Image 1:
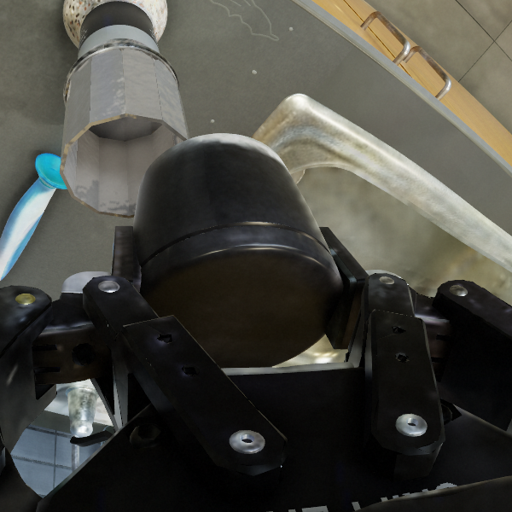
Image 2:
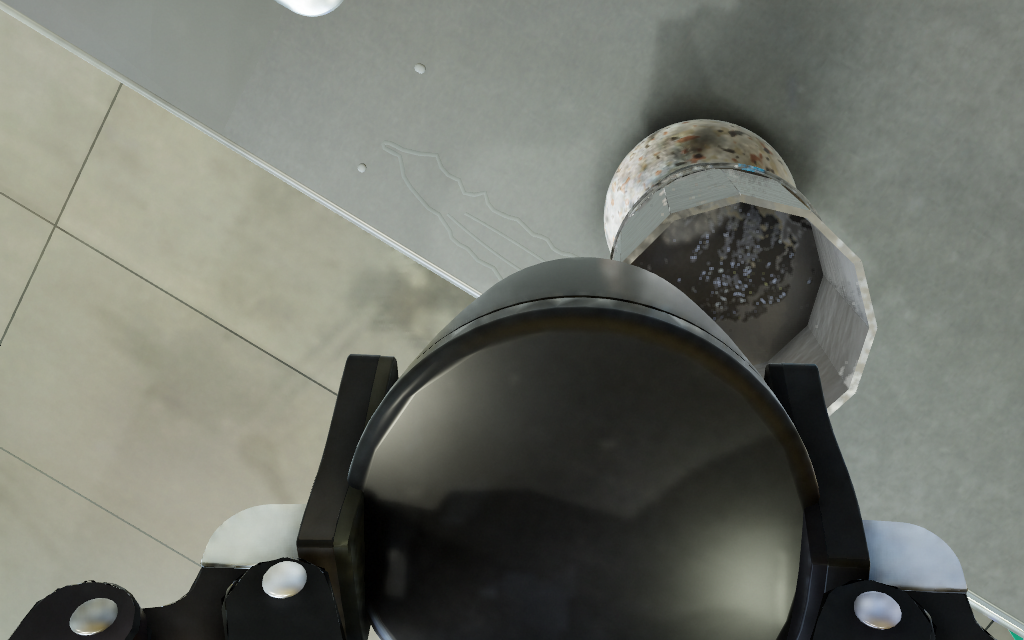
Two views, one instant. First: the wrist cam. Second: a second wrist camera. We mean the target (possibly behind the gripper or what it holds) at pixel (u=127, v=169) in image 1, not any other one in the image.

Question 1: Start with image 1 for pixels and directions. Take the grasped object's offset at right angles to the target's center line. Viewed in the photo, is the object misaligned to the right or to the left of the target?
Right

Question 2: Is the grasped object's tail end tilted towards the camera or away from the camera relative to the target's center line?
towards

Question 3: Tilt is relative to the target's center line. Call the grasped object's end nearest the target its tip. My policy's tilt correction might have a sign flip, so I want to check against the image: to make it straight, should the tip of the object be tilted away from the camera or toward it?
The tip should be tilted toward the camera.

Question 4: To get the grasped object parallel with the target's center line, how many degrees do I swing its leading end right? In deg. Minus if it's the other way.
-3

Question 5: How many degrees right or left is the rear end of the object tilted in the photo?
3° left.

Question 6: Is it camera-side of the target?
Yes.

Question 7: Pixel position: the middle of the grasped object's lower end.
(214, 194)

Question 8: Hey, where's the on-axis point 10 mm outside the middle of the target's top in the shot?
(128, 188)

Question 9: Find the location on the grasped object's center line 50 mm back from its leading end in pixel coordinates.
(233, 319)

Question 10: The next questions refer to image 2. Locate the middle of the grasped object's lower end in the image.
(582, 401)

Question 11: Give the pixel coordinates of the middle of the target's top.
(738, 329)

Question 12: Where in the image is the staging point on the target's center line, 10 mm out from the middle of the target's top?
(743, 344)

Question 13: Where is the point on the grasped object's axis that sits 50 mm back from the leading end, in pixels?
(583, 539)

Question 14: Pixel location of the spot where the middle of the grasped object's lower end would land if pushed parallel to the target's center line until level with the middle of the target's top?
(588, 363)

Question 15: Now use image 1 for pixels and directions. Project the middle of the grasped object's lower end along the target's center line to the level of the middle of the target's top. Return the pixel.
(204, 152)

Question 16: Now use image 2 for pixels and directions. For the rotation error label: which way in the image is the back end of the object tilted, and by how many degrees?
Right, 3°

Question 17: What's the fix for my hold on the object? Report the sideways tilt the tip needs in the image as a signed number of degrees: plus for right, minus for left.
3°
